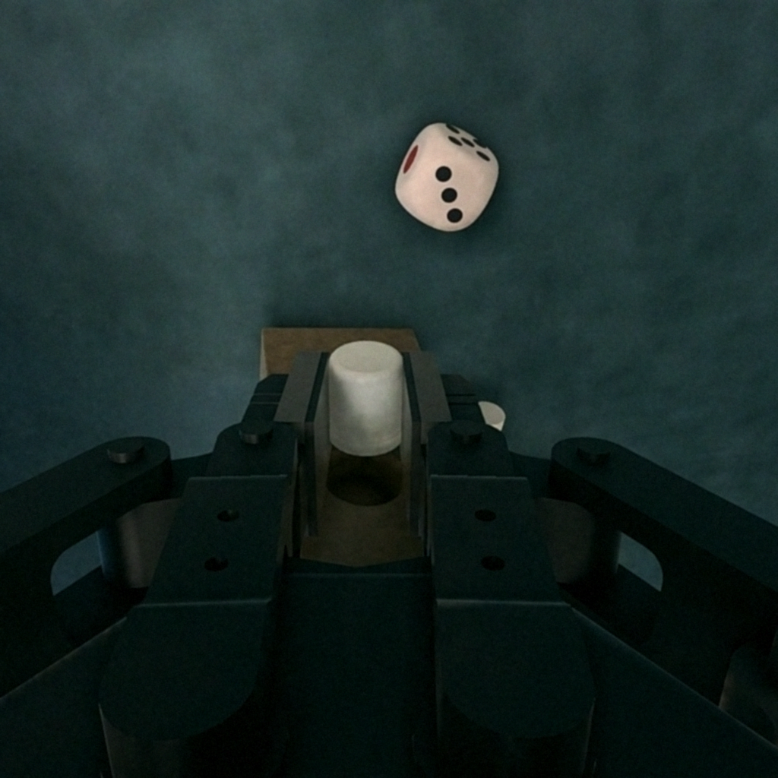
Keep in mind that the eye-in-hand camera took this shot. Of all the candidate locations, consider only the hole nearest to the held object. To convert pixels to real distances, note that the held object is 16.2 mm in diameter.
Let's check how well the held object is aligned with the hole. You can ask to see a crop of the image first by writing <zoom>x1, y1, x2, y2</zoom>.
<zoom>270, 350, 480, 560</zoom>
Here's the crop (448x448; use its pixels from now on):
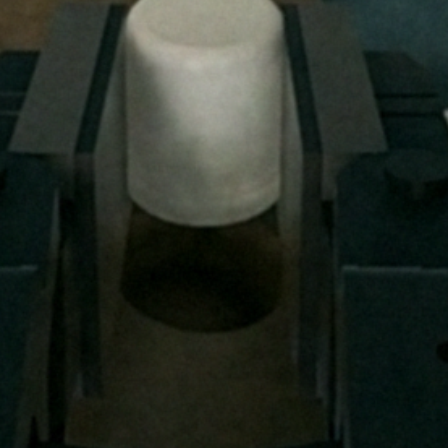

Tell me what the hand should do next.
Swing the held object's rear end 7 degrees right and 5 degrees closer to the camera, pivoting on its leading end. Shift the held object 0.9 mm right and 6.5 mm closer to the camera. Then push it straight in.

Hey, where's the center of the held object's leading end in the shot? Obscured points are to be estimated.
x=205, y=175

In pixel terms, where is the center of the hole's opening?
x=200, y=264

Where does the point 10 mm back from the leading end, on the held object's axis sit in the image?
x=205, y=92

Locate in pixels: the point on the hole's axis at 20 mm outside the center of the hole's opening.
x=226, y=109

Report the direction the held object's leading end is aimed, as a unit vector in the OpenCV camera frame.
[-0.02, 0.83, 0.55]

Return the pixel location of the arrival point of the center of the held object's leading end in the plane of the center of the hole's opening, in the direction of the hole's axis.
x=198, y=217

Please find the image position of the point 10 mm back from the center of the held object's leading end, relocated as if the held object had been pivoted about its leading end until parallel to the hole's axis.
x=217, y=99
